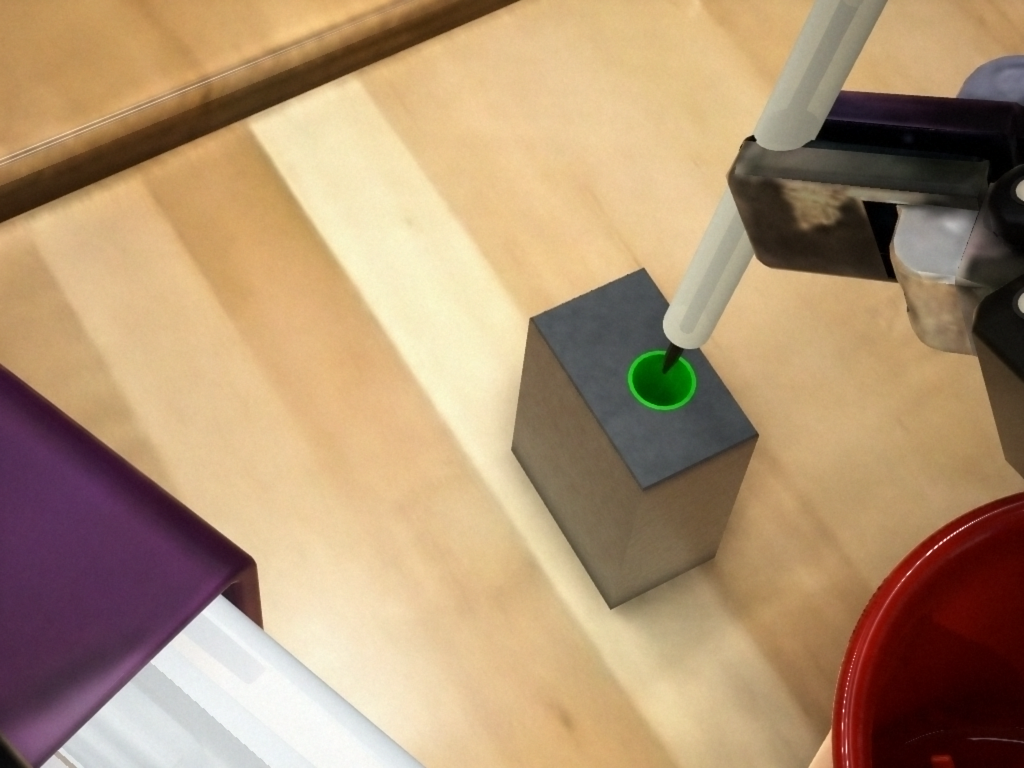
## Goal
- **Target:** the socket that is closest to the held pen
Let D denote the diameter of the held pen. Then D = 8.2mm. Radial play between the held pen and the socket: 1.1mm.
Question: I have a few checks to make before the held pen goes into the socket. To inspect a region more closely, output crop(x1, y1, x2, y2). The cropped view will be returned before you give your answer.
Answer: crop(580, 280, 730, 430)
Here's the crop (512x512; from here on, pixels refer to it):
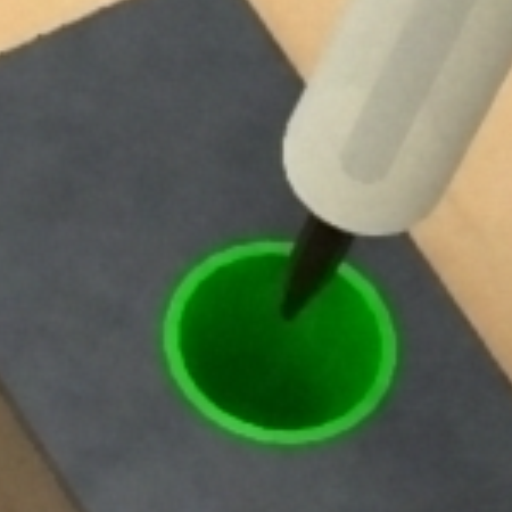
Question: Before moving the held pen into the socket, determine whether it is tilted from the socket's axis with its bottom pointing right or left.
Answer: left
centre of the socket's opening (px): (280, 341)
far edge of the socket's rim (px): (302, 256)
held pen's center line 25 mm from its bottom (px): (410, 69)
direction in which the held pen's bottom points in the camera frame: [-0.16, 0.45, 0.88]
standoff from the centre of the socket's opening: 2 mm
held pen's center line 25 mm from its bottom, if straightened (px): (357, 47)
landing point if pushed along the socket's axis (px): (281, 336)
